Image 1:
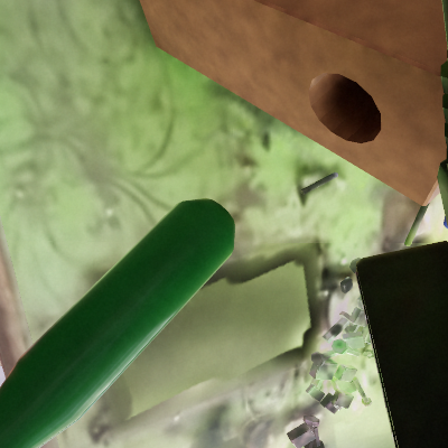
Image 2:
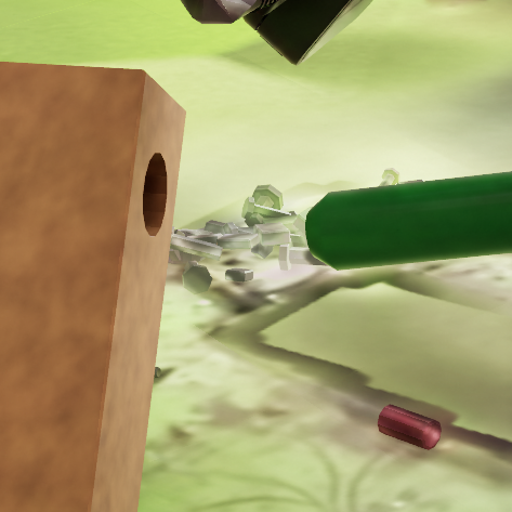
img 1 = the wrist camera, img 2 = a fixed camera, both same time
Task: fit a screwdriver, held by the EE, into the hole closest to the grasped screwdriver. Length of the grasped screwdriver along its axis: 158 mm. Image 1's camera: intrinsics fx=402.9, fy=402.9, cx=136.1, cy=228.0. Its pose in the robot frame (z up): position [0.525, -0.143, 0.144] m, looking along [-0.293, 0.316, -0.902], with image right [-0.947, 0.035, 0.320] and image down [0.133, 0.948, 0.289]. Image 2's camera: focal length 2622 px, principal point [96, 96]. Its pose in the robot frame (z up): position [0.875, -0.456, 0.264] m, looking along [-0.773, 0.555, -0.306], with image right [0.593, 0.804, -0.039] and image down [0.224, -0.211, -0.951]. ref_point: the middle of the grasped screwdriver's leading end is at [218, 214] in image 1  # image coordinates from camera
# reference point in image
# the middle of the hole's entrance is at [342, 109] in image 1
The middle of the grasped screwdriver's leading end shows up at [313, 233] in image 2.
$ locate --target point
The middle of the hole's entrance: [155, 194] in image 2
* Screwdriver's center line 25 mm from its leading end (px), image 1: [143, 290]
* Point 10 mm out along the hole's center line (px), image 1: [309, 139]
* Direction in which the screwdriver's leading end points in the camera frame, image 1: [0.70, -0.66, 0.28]
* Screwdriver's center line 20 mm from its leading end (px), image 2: [402, 223]
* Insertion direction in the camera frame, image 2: [-0.95, -0.06, 0.30]
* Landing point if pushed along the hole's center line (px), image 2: [160, 222]
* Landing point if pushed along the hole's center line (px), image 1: [322, 120]

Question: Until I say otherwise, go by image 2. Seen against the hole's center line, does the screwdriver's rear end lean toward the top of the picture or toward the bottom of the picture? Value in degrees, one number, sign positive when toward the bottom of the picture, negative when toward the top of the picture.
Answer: -10

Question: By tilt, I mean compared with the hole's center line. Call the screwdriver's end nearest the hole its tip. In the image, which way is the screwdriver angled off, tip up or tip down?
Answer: Tip down

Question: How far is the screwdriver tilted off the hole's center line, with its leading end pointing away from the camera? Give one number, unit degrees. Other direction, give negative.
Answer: 9

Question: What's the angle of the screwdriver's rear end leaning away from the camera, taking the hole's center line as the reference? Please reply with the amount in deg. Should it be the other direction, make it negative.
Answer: -9

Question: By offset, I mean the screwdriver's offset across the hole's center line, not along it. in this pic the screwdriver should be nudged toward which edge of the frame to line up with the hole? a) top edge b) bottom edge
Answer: a

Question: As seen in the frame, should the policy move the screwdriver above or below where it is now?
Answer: Above

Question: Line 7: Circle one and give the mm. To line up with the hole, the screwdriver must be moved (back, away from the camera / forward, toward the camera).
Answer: Forward, toward the camera, 5.8 mm

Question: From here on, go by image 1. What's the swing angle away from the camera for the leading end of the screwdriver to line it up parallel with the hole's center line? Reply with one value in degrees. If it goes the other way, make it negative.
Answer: -13

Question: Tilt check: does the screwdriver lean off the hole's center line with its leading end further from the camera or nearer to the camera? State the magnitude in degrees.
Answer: 13° further
